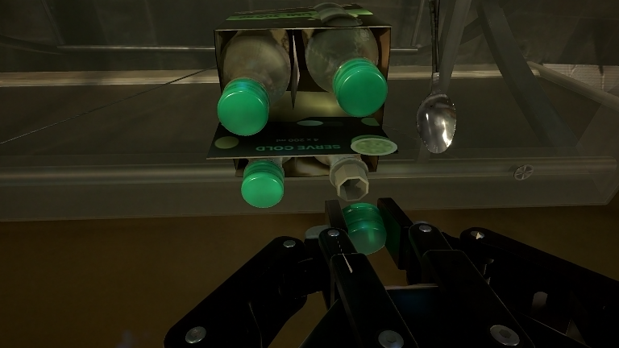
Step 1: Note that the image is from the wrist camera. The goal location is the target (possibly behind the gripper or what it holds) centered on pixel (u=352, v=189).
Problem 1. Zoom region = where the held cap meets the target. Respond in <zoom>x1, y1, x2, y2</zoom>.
<zoom>300, 130, 400, 230</zoom>
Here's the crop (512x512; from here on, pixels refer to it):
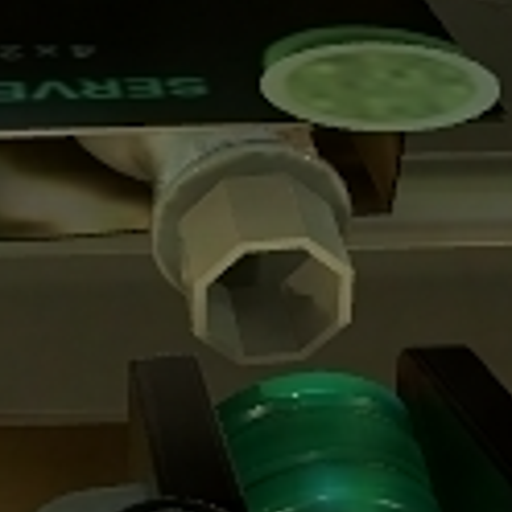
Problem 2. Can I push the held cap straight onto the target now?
Not yet. Tilt the held cap's tail end 2.1° right and 6.7° towards the camera, pivoting on its leading end. Move the held cap 1.6 mm right and 1.8 mm towards the camera. Then guide it straight on.
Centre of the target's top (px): (272, 304)
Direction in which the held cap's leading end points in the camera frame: [-0.06, -0.67, 0.74]
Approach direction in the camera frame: [-0.06, -0.58, 0.81]
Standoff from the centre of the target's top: 22.3 mm
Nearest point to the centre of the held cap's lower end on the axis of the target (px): (308, 431)
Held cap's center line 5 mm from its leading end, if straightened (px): (306, 478)
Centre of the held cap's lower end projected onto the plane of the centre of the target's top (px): (261, 318)
